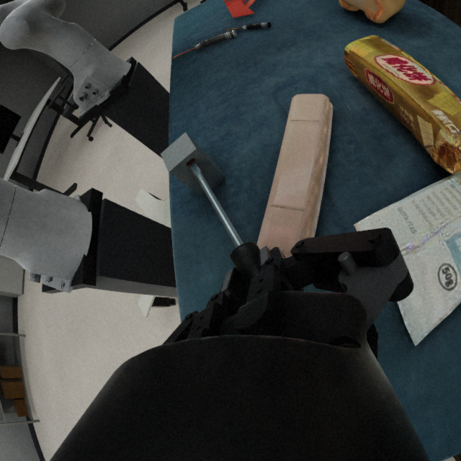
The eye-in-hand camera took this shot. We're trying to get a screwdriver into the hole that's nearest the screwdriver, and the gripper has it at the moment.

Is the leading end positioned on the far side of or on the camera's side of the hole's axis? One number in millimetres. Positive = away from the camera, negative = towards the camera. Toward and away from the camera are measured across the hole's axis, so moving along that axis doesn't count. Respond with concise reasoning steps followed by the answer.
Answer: Leading end at (192, 165), hole at (190, 161)
Gap along the axis ≈ 2.8 mm
Pushed straight in, it lands at (191, 163)
Its miss has a component of 1.8 px away from the camera
Scale that way ≈ 0.73 px/mm
Offset = 1.8 / 0.73 = 2.5 mm
So: 2.5

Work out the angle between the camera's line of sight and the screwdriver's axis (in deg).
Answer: 43

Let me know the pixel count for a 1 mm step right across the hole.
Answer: 1.0
